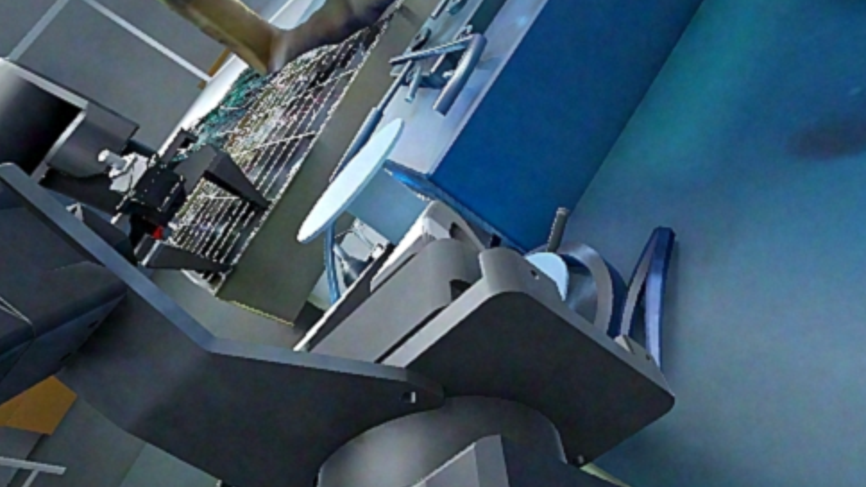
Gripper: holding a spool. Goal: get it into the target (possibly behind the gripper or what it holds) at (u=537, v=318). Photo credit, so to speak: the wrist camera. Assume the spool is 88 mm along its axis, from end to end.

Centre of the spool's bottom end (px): (518, 306)
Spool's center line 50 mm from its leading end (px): (432, 239)
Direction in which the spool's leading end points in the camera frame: [0.67, 0.58, 0.46]
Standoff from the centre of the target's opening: 8 mm
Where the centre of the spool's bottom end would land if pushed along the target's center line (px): (529, 313)
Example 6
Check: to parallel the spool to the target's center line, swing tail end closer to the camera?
Yes
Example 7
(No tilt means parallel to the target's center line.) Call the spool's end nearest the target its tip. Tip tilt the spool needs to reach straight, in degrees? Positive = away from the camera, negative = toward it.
+9°
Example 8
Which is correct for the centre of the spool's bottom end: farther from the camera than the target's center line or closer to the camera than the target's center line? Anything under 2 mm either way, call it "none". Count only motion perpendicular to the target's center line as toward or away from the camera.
Farther
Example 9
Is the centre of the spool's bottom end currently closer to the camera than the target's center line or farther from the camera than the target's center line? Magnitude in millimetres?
Farther, 6 mm
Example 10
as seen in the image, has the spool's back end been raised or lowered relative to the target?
it's been raised.
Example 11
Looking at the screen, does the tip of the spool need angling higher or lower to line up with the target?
Higher
